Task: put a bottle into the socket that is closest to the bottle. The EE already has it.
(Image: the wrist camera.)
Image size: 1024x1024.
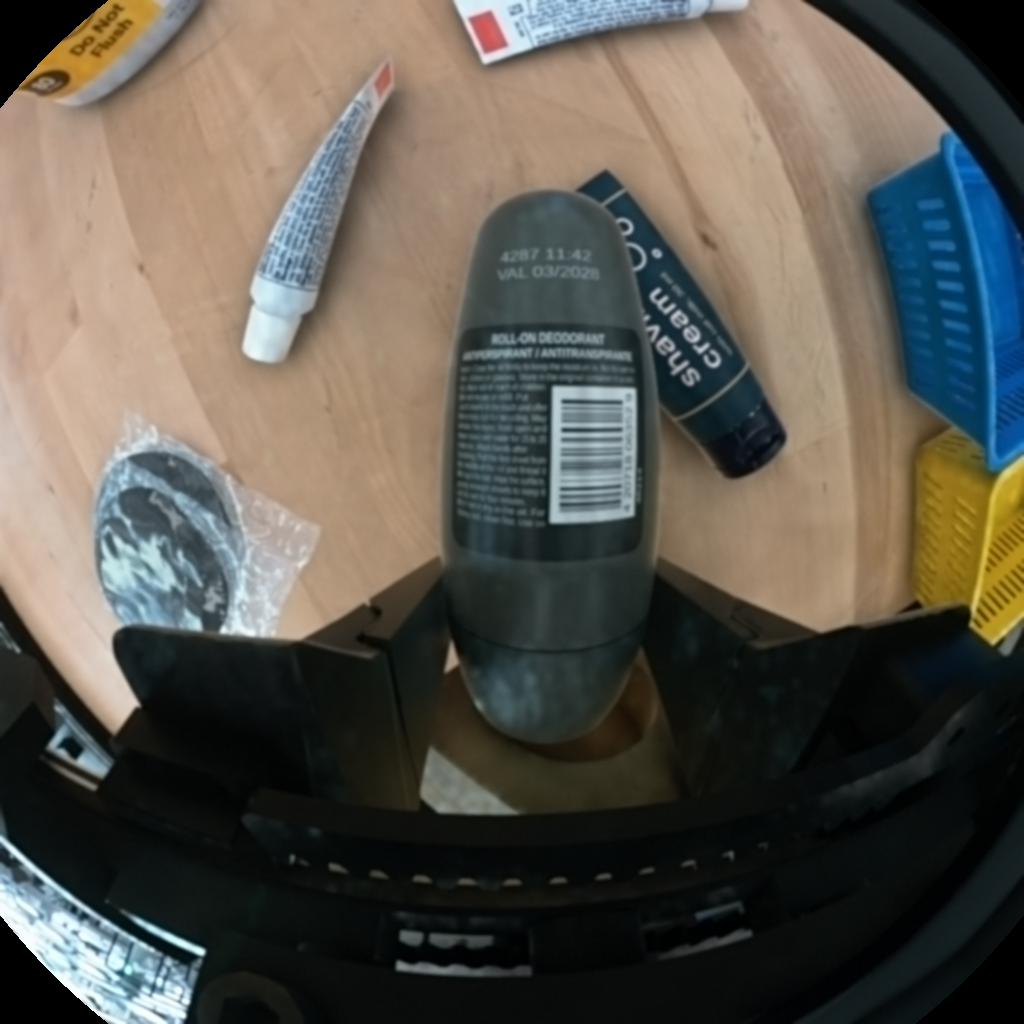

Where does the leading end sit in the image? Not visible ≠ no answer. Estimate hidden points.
(544, 702)

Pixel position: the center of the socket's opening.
(574, 694)

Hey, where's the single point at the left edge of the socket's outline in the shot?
(491, 689)

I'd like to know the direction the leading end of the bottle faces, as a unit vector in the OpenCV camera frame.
[0.01, 0.96, 0.28]

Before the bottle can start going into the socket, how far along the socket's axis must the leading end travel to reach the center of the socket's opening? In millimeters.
2.2 mm

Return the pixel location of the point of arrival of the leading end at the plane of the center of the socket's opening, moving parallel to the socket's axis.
(543, 708)

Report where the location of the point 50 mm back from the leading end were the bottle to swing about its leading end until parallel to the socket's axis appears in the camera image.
(548, 520)

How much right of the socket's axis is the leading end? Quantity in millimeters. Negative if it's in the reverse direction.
-7.6

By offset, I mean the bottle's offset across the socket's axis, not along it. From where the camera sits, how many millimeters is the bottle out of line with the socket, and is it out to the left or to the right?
7.6 mm, to the left

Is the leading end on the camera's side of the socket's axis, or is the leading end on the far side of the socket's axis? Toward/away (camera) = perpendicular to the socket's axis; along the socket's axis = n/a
Camera's side

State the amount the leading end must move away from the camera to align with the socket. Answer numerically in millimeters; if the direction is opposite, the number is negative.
5.2

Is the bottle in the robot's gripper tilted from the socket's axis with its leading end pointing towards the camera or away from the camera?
Towards
